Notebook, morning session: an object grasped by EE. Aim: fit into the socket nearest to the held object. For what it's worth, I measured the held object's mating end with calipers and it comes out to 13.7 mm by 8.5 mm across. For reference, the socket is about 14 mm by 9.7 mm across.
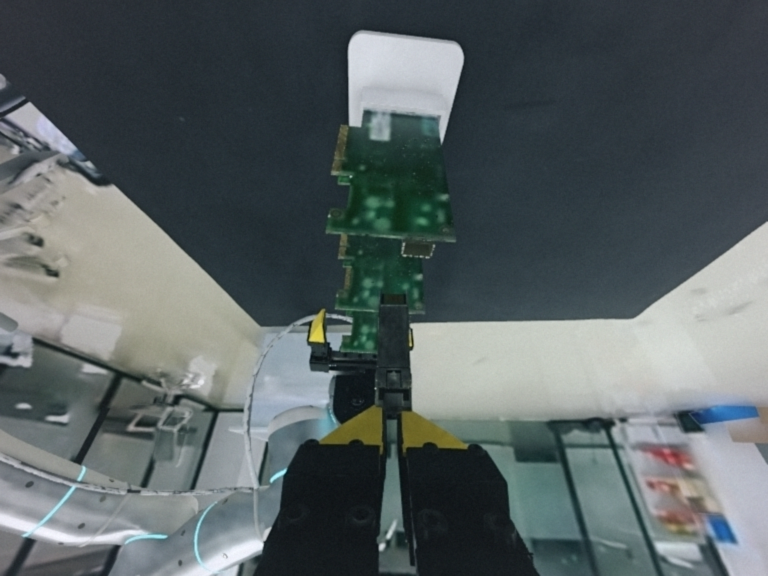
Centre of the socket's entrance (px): x=417, y=249
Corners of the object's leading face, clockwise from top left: x=379, y=287, x=408, y=286, x=407, y=297, x=380, y=297
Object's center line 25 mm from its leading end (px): x=393, y=338
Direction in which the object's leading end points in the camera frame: [0.02, -0.79, 0.61]
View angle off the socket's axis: 49°
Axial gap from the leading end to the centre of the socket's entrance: 19.9 mm
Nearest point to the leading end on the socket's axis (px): x=419, y=282
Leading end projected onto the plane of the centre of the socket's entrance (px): x=394, y=260
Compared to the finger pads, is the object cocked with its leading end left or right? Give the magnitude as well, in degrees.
1° left
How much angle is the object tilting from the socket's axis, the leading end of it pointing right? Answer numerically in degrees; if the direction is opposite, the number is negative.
-1
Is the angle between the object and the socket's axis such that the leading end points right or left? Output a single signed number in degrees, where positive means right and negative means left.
-1
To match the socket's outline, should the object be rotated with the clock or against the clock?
with
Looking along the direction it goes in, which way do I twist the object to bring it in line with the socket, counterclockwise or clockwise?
Twist it 7° clockwise.
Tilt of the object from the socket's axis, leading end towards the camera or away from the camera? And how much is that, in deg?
4° away
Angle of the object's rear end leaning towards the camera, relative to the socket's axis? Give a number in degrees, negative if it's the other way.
+4
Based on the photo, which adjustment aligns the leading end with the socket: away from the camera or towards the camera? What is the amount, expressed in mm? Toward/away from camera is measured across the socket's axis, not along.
7.8 mm towards
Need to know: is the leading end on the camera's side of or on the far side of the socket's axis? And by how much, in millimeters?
7.8 mm to the far side
